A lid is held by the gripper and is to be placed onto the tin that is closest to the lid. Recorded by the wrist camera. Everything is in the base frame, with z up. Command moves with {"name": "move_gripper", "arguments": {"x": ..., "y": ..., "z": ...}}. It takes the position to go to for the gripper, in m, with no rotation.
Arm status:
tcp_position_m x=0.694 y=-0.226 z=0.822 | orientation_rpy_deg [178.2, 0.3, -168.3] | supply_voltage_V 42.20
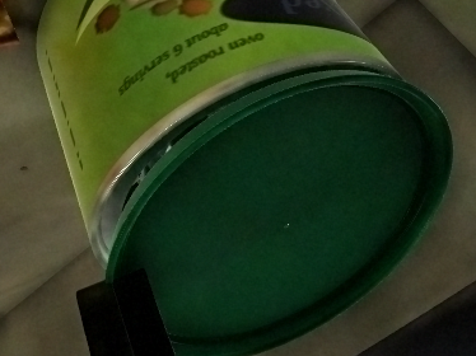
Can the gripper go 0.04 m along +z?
{"name": "move_gripper", "arguments": {"x": 0.694, "y": -0.226, "z": 0.862}}
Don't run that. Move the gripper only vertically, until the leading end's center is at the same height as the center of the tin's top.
{"name": "move_gripper", "arguments": {"x": 0.694, "y": -0.226, "z": 0.812}}
